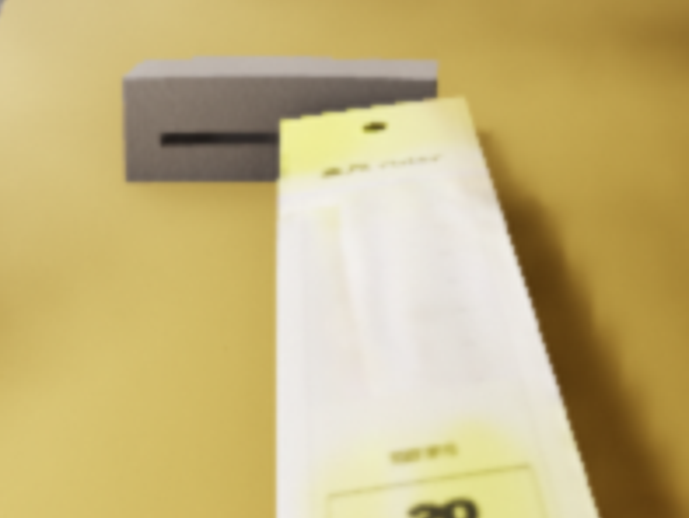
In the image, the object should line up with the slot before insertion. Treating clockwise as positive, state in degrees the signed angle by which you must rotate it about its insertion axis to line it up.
+9°

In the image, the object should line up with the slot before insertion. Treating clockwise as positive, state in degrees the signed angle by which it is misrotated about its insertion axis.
-9°

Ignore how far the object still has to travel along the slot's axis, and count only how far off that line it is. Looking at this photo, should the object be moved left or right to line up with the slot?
It should be moved left.

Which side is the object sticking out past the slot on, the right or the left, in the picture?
right

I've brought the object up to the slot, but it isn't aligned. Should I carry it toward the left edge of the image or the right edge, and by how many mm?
The left edge, 25.3 mm

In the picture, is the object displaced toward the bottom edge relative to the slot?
No

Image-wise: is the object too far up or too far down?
Too far up

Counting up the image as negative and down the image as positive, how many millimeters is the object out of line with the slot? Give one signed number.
-4.4 mm

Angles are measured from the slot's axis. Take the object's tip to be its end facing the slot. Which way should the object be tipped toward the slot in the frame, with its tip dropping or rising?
dropping

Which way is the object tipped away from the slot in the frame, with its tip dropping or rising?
rising

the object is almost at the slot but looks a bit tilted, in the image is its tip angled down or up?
its tip is angled up.

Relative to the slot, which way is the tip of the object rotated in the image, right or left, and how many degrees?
Left, 5 degrees

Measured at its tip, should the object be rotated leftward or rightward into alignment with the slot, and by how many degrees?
Rightward, 5°

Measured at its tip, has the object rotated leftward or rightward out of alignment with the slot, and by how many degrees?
Leftward, 5°
